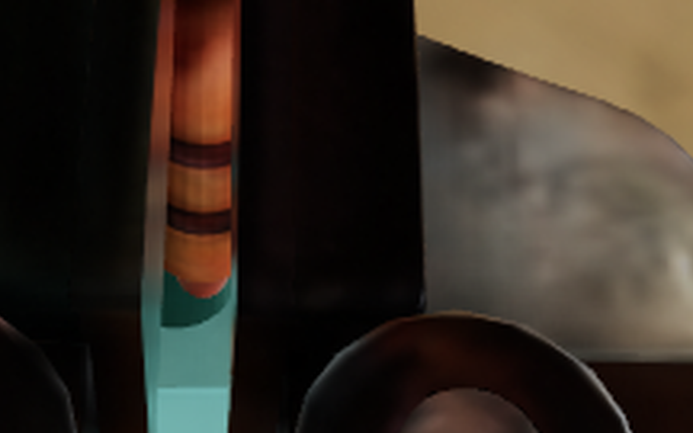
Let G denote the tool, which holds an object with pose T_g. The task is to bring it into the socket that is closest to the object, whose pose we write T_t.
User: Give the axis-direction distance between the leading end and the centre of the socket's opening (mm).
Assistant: 2 mm
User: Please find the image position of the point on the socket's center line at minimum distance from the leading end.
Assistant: [172, 255]
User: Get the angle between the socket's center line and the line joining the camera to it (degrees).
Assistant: 37 deg
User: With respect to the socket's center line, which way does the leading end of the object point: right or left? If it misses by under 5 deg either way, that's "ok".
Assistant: ok
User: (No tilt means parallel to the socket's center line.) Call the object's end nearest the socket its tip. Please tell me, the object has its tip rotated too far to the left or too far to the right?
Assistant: Too far to the right.
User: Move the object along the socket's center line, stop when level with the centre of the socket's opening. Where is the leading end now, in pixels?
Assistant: [200, 298]
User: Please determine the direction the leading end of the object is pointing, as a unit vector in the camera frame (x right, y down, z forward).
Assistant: [0.02, 0.69, 0.72]
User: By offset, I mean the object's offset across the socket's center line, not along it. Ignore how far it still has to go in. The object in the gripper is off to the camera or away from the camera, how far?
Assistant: To the camera, 2 mm.
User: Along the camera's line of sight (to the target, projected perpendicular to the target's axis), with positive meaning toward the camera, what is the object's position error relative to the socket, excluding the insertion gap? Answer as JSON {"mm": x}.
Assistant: {"mm": 2}
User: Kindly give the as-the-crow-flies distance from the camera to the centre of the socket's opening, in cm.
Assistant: 13.1 cm
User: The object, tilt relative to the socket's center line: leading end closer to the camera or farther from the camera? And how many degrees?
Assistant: Farther, 1 deg
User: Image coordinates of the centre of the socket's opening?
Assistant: [171, 272]
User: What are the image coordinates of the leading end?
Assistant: [202, 281]
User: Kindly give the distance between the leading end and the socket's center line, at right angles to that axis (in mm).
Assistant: 3 mm
